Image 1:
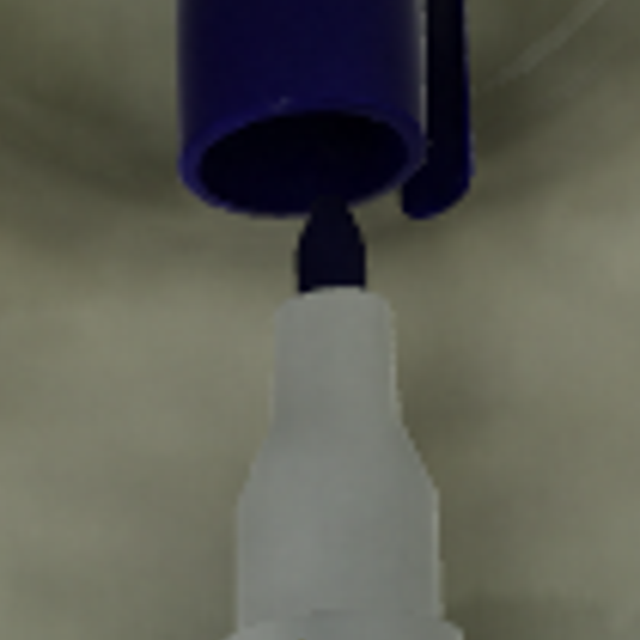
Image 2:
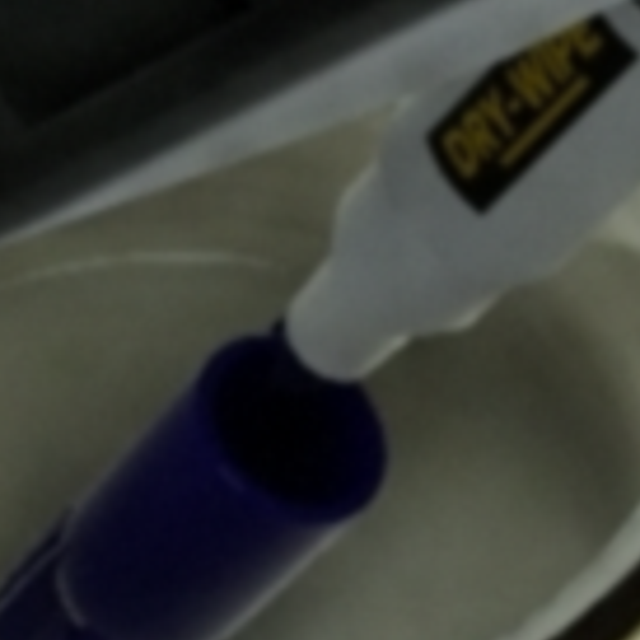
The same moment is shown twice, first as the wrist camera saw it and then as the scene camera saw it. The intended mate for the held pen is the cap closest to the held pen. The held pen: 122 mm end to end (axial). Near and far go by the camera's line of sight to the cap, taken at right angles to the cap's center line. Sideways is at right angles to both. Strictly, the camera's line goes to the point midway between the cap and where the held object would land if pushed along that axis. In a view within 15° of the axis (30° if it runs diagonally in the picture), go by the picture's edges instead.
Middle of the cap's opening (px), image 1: x=302, y=163
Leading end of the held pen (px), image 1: x=329, y=194
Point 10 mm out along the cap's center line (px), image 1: x=306, y=319
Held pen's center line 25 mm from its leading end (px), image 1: x=337, y=591
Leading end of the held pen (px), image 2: x=281, y=386
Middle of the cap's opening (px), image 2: x=293, y=426
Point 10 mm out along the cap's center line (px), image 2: x=359, y=360
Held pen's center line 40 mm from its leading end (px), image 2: x=566, y=98
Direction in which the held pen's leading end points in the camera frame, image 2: [-0.54, 0.45, 0.71]
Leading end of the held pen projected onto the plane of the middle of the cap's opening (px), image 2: x=260, y=407
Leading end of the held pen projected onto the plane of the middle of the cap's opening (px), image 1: x=327, y=143

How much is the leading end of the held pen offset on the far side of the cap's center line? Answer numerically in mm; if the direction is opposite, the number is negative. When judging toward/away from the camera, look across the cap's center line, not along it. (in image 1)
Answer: -2
